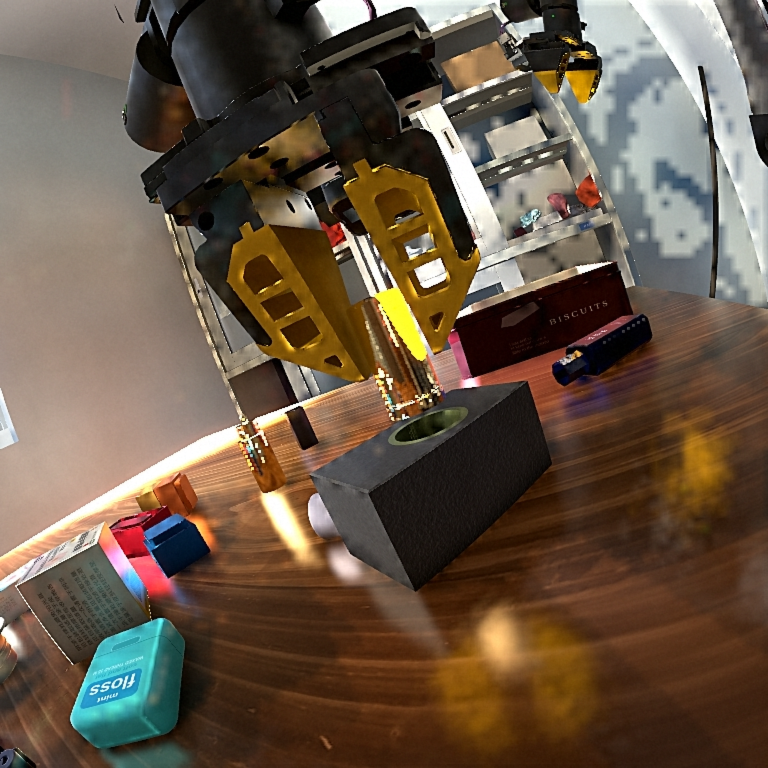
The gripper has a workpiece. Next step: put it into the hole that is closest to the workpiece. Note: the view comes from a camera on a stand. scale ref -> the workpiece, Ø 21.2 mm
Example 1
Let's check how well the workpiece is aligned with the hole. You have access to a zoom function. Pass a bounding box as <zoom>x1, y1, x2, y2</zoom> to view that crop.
<zoom>290, 280, 510, 500</zoom>
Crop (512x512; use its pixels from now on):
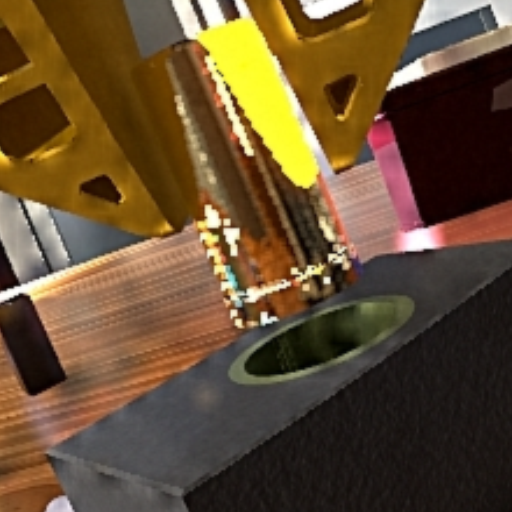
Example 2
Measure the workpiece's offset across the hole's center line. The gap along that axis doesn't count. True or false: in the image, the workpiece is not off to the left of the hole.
False
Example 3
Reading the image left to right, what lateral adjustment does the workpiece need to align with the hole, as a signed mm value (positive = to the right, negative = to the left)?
+1 mm
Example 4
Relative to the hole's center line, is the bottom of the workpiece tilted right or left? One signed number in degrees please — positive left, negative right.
-1
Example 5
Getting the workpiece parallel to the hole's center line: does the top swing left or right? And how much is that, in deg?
Right, 1°
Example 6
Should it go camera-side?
No.
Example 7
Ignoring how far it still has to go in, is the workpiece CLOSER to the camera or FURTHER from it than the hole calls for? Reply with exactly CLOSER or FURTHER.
CLOSER
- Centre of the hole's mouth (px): (320, 337)
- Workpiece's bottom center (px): (298, 296)
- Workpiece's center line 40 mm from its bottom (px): (195, 51)
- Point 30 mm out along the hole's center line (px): (249, 160)
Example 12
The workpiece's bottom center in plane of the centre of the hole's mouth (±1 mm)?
No
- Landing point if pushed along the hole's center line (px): (318, 345)
